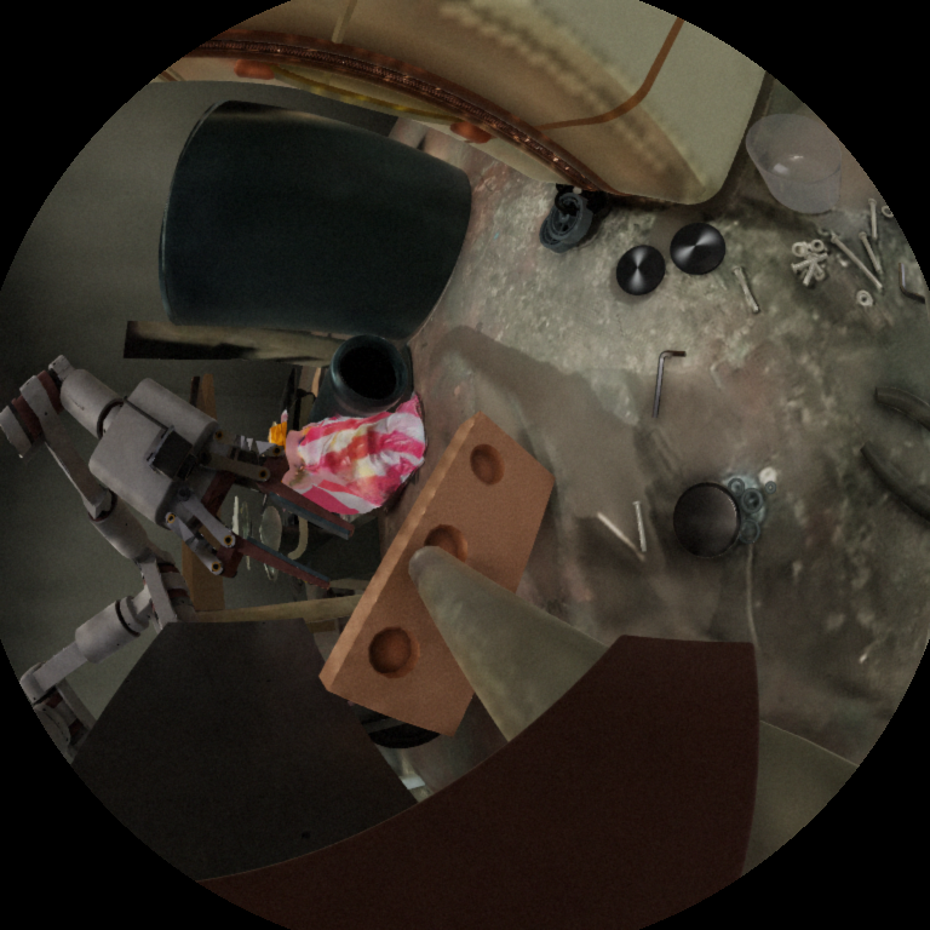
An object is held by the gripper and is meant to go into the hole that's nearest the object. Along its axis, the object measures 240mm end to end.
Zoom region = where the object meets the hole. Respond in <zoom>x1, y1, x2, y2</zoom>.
<zoom>330, 420, 610, 700</zoom>
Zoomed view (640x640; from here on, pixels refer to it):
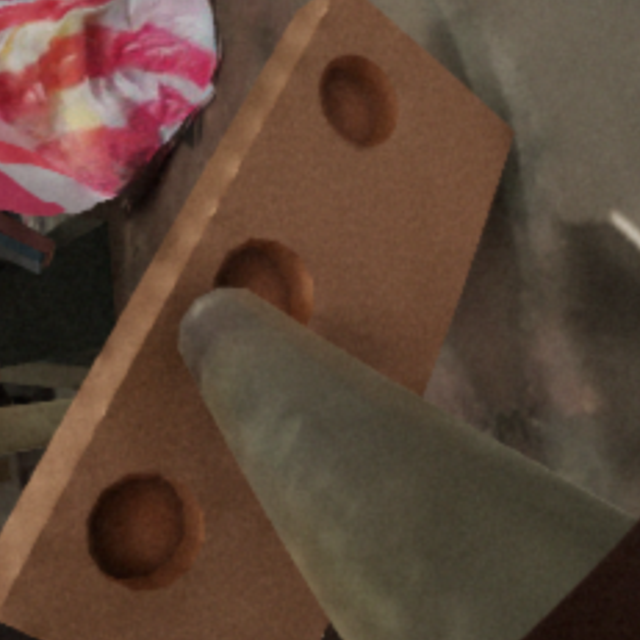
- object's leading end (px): (228, 335)
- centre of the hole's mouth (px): (265, 295)
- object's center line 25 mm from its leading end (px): (247, 359)
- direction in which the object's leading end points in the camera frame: [-0.27, 0.06, 0.96]
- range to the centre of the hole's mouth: 22.8 cm
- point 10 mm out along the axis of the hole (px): (283, 292)
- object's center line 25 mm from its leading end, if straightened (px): (275, 331)
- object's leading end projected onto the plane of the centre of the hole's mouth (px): (214, 336)
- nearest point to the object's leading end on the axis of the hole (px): (280, 292)

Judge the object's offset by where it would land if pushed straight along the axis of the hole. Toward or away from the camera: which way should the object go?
Away from the camera

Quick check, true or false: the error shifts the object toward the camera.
True

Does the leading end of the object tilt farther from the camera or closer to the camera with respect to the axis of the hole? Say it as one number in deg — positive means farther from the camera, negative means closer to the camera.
18.5

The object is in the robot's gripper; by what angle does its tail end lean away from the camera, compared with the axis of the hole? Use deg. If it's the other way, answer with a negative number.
-18.5

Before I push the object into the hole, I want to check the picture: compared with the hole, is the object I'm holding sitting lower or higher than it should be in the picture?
lower

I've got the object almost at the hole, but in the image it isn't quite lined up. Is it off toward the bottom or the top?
bottom

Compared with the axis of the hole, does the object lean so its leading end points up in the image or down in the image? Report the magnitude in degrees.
12.9° up
